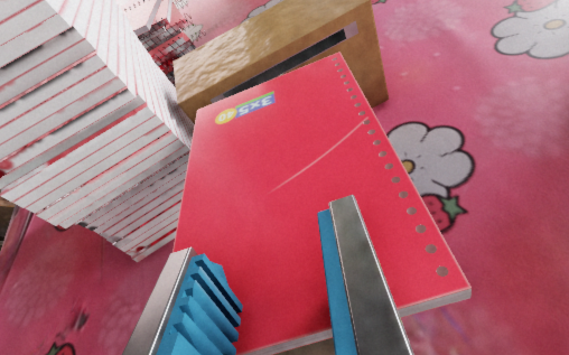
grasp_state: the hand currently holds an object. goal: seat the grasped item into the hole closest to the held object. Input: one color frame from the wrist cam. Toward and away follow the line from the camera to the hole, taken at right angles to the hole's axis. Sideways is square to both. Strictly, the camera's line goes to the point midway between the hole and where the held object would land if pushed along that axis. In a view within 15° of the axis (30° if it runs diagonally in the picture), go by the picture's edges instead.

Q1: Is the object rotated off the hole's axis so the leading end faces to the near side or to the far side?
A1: Far side
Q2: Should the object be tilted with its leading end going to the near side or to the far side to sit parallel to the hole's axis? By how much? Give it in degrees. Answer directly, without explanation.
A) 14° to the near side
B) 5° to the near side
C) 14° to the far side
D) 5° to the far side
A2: B
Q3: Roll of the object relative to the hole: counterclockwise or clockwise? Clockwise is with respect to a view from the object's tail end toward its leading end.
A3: Clockwise
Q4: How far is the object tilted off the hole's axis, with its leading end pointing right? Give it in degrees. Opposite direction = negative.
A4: 9
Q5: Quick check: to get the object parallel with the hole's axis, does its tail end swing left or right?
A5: Right
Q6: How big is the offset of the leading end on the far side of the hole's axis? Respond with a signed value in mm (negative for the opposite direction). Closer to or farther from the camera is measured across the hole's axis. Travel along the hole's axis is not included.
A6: -9.9
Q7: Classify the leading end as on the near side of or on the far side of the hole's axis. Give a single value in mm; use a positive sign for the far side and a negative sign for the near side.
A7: -9.9
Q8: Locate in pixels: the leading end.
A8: [268, 86]
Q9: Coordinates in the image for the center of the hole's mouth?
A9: [284, 66]
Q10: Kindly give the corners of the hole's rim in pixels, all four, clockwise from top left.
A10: [222, 94], [343, 28], [346, 38], [228, 102]
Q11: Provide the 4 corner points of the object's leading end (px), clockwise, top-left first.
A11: [197, 109], [339, 51], [342, 61], [203, 118]
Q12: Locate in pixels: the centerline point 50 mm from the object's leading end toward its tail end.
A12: [276, 143]
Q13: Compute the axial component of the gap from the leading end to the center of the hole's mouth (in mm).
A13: 26.7 mm
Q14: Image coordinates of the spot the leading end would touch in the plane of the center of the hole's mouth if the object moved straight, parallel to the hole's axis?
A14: [257, 65]
